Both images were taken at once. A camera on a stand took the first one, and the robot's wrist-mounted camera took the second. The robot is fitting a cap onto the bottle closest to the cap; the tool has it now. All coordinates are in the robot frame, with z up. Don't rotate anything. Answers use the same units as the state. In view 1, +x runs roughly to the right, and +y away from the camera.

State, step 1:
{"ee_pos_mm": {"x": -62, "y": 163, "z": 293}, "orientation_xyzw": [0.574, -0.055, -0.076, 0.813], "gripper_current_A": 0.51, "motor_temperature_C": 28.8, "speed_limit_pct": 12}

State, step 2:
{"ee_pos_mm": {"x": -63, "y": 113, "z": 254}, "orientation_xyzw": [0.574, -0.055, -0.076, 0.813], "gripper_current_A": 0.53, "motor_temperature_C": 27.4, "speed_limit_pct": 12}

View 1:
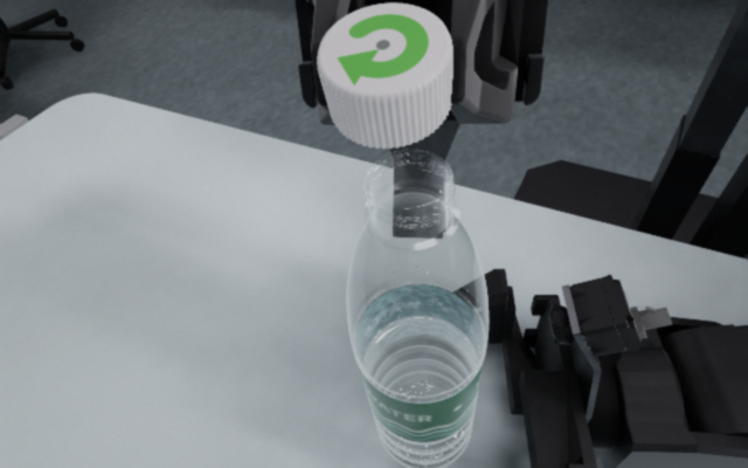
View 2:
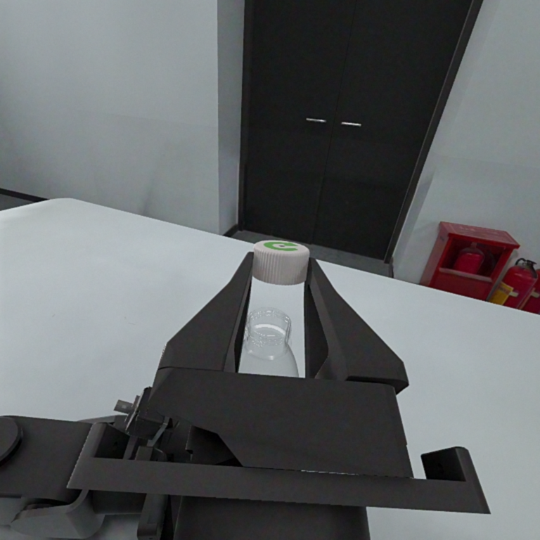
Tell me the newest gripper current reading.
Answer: 0.53 A

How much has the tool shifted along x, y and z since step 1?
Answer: {"x": -1, "y": -50, "z": -39}
